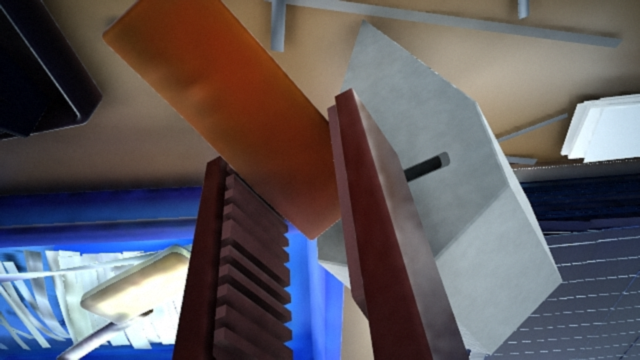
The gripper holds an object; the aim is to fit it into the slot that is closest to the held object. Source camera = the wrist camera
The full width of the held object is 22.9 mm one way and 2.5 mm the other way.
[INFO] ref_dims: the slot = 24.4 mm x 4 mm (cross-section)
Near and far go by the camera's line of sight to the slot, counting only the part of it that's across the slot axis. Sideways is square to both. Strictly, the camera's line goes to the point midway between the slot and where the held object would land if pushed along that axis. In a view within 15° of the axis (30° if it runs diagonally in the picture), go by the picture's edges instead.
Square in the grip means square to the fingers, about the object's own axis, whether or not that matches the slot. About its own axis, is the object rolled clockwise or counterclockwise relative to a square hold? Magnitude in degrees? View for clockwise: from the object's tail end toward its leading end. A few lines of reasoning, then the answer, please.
Across its leading end, its midline runs from (310, 240) to (385, 179)
Square in the fingers, that would run from (307, 228) to (390, 190)
So it's rolled about 19° counterclockwise
Answer: Counterclockwise, 19°
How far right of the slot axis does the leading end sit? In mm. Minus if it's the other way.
-13.8
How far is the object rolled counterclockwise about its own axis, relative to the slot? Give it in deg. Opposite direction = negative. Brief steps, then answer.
Across its leading end, its midline runs from (310, 240) to (385, 179)
Matched to the slot, that would run from (307, 227) to (390, 191)
So it's rolled about 21° counterclockwise
Answer: 21
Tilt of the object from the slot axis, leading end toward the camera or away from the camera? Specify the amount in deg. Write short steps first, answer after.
If it were straight, the object would be seen about 45° from end-on
It's seen about 46° from end-on
Its tail end leans 46 - 45 = 1° away from the camera, so its leading end points toward the camera
Answer: Toward, 1°
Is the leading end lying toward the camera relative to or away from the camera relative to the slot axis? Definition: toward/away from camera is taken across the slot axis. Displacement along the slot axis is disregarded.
Toward
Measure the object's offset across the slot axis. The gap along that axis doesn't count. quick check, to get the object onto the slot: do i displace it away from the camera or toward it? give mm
away from the camera, 5.4 mm
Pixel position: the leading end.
(347, 210)
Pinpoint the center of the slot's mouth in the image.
(396, 180)
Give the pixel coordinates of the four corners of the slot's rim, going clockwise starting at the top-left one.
(353, 192), (439, 155), (442, 166), (355, 204)
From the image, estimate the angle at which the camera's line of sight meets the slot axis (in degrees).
44°
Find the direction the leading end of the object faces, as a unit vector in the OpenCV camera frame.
[0.54, 0.55, 0.64]
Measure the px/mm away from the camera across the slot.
2.8
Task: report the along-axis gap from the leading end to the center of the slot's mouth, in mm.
8.8 mm
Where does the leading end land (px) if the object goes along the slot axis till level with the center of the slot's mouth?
(365, 228)
